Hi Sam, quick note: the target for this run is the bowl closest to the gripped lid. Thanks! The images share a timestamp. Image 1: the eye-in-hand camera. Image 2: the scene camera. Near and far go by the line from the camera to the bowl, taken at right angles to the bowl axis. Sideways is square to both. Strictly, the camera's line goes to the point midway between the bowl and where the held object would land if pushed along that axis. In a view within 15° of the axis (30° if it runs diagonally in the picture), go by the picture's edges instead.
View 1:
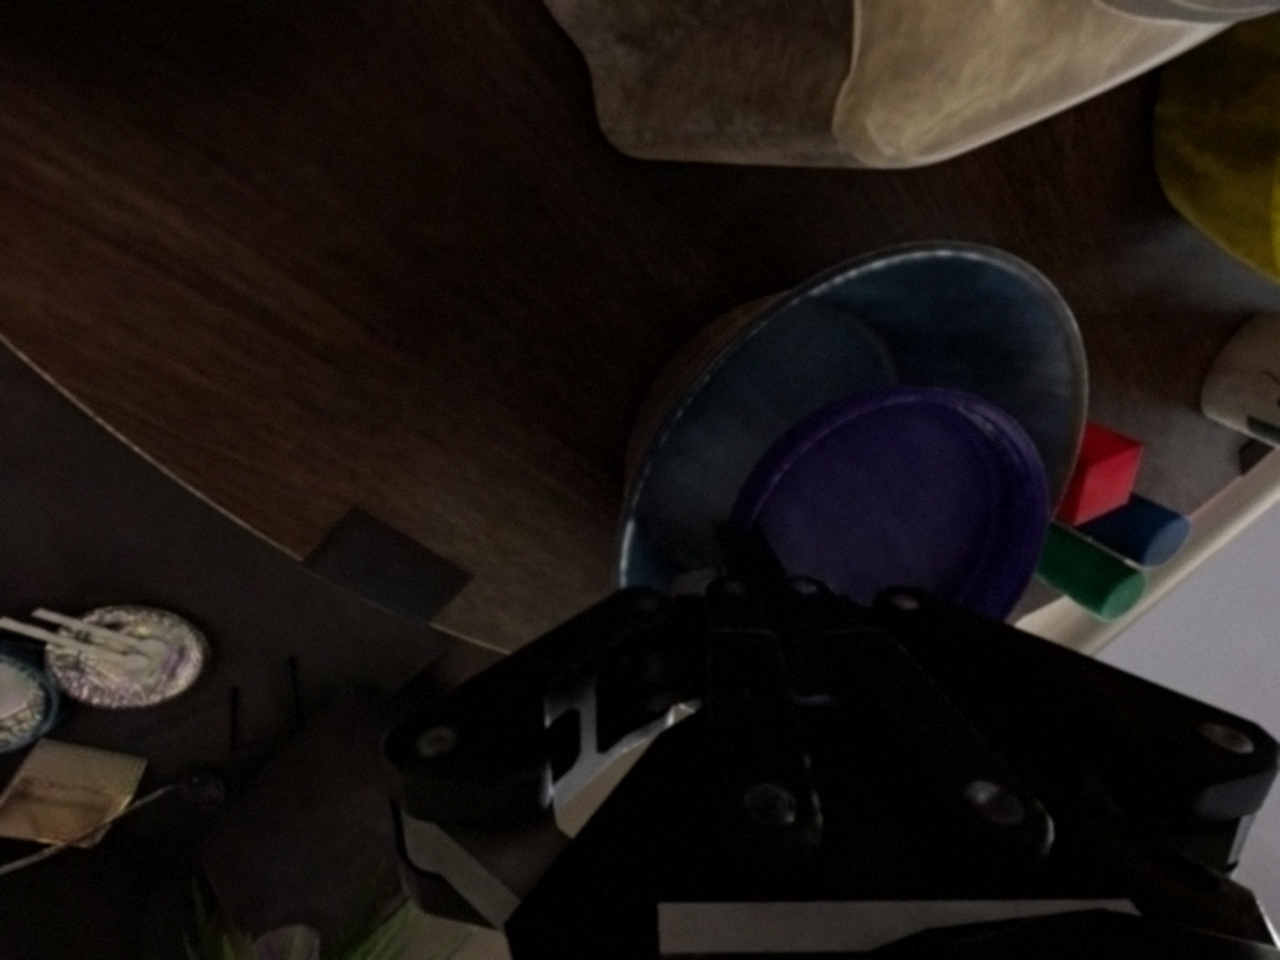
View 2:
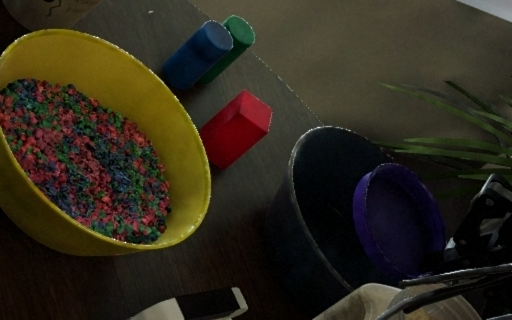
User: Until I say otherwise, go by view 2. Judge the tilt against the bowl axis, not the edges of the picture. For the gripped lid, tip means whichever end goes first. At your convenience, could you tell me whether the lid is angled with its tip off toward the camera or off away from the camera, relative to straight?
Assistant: Away
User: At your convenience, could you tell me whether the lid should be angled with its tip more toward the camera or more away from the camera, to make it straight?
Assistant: Toward
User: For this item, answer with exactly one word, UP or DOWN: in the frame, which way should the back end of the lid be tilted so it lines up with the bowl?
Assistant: UP
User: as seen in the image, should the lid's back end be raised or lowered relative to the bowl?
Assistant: it should be raised.
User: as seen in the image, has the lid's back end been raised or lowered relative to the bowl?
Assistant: it's been lowered.
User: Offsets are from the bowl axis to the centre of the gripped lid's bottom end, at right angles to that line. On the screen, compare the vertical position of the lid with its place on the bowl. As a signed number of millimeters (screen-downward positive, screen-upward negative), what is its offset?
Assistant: +12 mm
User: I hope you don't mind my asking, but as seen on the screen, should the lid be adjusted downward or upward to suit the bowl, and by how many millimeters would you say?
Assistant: Upward, 12 mm
